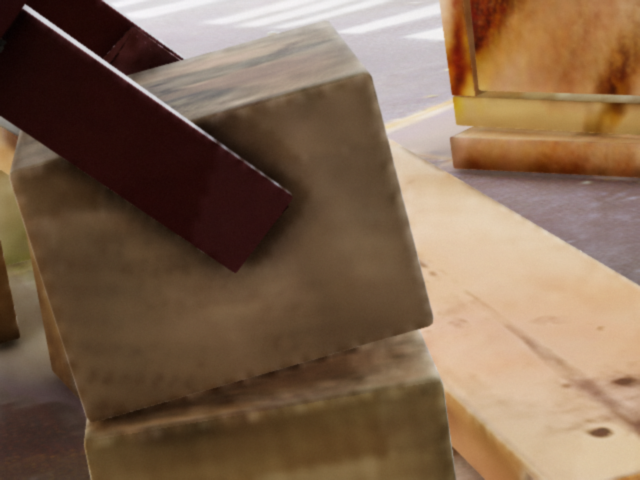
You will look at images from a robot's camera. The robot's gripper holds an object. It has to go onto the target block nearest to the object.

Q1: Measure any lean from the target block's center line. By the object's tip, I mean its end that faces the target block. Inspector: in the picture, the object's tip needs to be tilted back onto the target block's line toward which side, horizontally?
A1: Left
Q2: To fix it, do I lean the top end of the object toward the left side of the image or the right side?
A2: Right side
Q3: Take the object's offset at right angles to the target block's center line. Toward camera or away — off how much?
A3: 6.5 mm away from the camera.
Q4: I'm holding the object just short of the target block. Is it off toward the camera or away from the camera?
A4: It's off away from the camera.
